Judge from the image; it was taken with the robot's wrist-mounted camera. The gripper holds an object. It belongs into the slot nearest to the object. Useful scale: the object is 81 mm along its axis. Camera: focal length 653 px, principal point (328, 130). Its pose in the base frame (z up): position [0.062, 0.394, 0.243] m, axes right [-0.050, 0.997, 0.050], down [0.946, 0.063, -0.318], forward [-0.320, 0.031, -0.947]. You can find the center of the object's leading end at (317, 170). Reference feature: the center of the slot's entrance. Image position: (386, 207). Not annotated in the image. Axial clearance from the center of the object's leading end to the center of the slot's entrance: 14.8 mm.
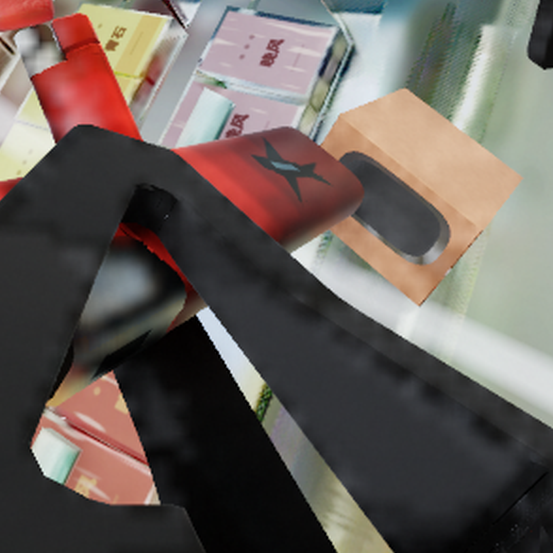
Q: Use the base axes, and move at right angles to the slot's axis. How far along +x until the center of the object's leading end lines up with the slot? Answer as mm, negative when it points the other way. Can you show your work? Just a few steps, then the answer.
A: Move right ≈ 9.6 mm, along [0.19, 0.88, 0.43]
Move down in the image ≈ 11.3 mm, along [0.85, 0.07, -0.52]
x: 9.6 × 0.19 + 11.3 × 0.85 = 11.4 mm
Answer: 11.4
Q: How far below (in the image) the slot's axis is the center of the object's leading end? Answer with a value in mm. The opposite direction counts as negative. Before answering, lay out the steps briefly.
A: Leading end at (317, 170), slot at (386, 207)
Gap along the axis ≈ 14.8 mm
Pushed straight in, it lands at (348, 153)
Its miss has a component of 48.3 px up in the image
Scale that way ≈ 4.26 px/mm
Offset = 48.3 / 4.26 = 11.3 mm
Answer: -11.3
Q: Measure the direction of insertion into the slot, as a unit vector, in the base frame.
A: [-0.49, 0.47, -0.74]
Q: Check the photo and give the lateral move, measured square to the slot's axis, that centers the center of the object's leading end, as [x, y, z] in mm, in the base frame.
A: [11.5, 9.3, -1.7]
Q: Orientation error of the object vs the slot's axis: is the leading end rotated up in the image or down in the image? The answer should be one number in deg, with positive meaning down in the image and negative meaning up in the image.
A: 7
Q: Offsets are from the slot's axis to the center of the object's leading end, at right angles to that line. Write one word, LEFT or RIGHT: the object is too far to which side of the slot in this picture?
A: LEFT
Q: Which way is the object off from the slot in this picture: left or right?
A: left
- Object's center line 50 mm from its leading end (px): (176, 225)
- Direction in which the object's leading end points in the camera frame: [0.37, -0.09, 0.93]
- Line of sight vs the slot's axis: 29°
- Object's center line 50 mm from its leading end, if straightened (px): (149, 259)
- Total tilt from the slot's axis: 9°
